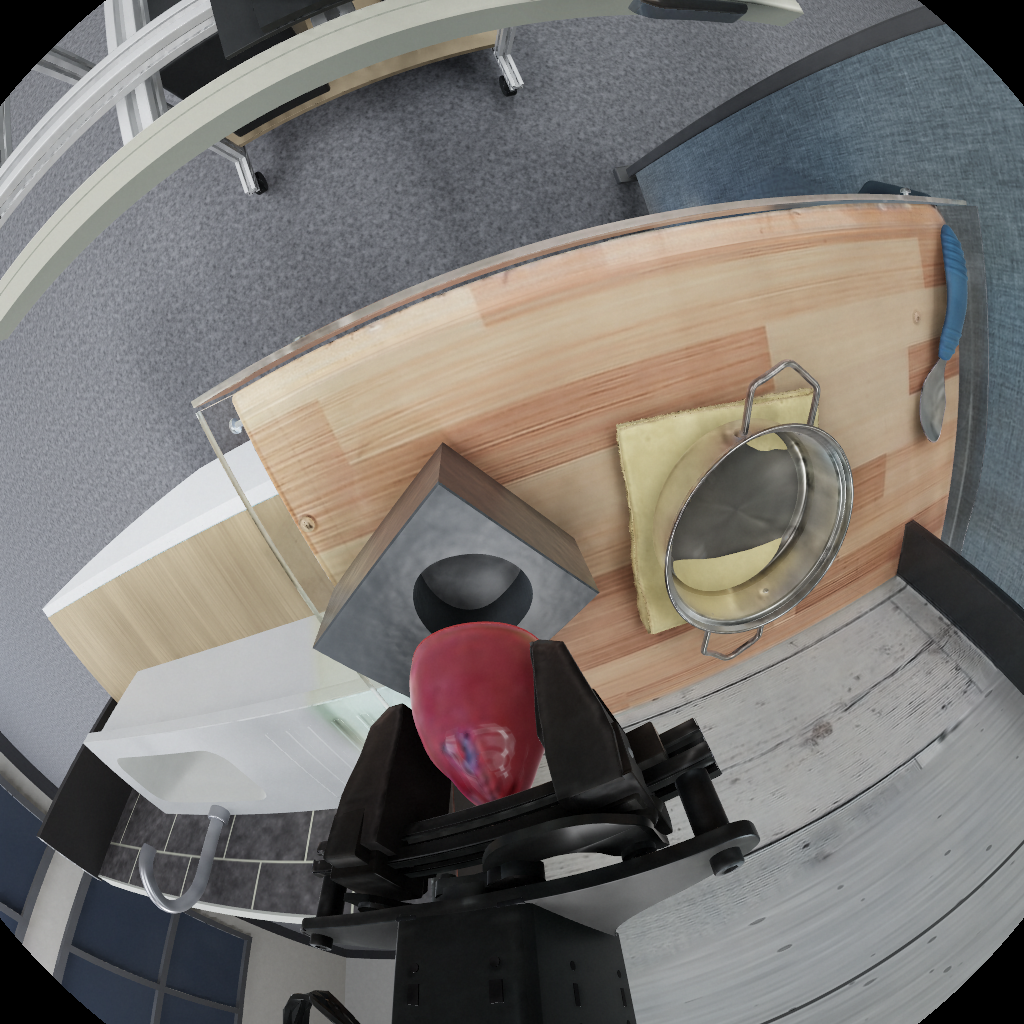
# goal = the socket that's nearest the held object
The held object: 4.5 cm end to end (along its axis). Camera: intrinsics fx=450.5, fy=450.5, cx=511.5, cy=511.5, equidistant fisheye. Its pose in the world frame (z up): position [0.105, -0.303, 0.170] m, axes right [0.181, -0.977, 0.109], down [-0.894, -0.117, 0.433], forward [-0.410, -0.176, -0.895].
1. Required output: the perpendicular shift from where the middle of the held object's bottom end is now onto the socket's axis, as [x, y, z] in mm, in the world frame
[2.1, 1.2, 0.0]

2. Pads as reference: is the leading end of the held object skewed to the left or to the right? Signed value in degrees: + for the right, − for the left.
0

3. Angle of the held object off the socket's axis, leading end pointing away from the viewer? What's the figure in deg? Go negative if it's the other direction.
-1

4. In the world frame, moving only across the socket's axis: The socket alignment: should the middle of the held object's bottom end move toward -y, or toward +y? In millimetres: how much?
+y, 1.2 mm

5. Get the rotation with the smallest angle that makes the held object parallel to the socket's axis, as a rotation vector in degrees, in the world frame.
[0, 1, 0]

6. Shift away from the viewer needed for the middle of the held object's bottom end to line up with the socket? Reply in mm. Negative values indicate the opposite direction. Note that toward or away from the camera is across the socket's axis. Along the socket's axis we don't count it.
-2.3

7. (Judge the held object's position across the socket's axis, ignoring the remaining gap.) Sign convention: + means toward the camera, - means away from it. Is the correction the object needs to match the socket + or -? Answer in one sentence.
The correction is +.

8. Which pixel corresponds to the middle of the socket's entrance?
[472, 605]

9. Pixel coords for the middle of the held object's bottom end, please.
[479, 673]

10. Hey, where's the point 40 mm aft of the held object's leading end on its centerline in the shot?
[490, 789]

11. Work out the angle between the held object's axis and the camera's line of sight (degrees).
48°

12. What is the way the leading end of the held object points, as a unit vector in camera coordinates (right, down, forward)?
[-0.11, -0.45, 0.88]

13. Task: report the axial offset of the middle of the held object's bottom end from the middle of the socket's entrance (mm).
31.7 mm

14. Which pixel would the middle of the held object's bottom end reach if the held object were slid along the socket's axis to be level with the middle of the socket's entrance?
[475, 609]

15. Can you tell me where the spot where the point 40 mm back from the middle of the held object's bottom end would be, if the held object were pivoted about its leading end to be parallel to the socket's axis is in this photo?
[489, 787]

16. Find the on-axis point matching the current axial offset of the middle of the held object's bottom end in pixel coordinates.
[476, 668]
